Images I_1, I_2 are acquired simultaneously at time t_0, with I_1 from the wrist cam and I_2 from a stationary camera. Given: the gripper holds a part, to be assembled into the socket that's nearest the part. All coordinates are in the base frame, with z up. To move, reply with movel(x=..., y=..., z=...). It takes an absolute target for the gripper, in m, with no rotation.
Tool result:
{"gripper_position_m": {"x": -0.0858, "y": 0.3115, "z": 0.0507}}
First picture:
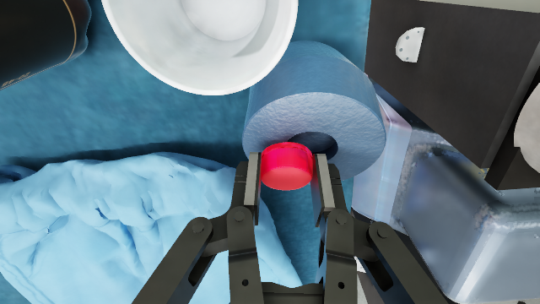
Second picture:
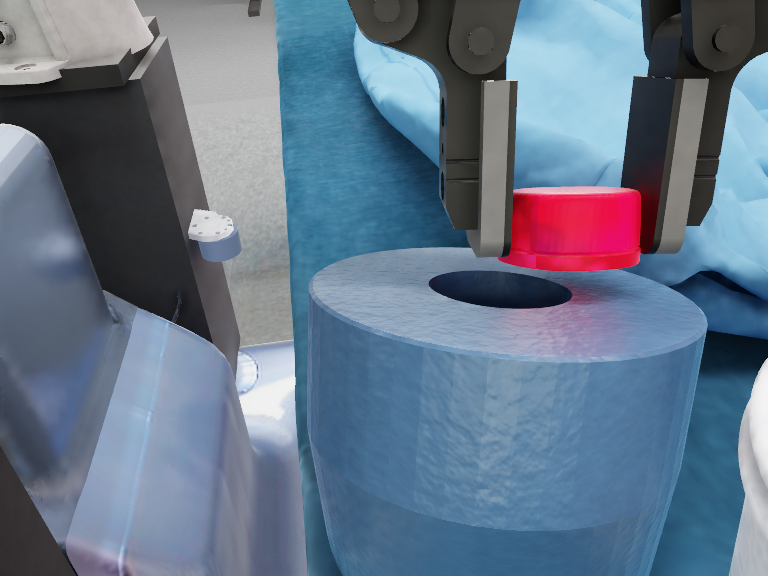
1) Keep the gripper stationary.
movel(x=-0.0858, y=0.3115, z=0.0507)
